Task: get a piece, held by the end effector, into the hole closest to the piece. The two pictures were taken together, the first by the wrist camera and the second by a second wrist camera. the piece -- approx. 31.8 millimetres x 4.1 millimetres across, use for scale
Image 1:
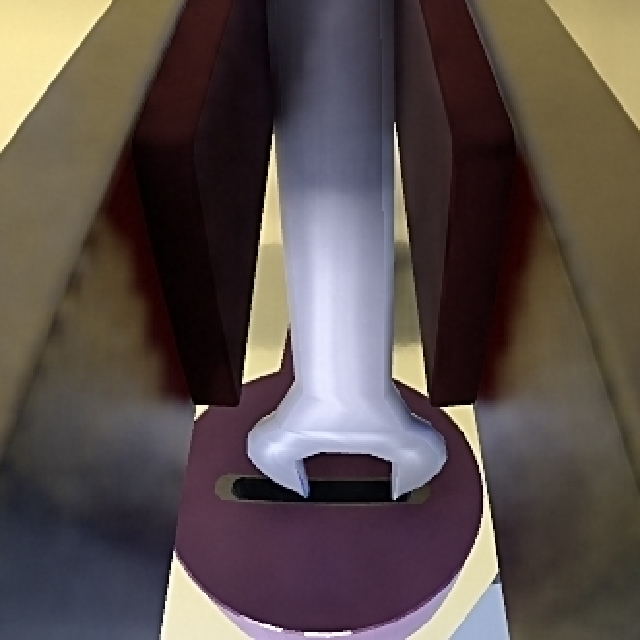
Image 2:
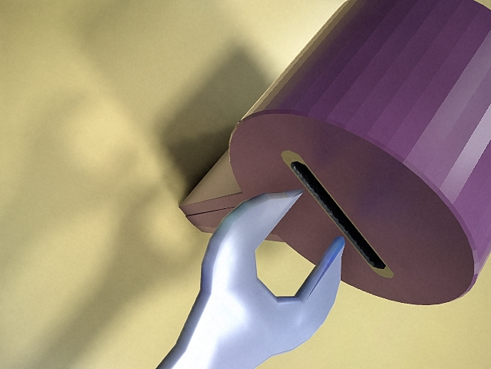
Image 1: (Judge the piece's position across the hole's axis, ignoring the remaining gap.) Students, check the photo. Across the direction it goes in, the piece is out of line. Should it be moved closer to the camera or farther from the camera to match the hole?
Farther
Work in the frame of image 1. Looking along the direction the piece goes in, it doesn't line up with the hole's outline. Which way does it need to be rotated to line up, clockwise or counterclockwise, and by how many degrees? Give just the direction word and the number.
counterclockwise 3
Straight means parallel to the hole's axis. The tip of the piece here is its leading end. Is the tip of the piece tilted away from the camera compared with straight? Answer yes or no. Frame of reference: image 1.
no
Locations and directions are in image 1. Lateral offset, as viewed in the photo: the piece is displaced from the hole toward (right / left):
Right
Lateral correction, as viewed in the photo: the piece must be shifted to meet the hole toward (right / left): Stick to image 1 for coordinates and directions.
Left
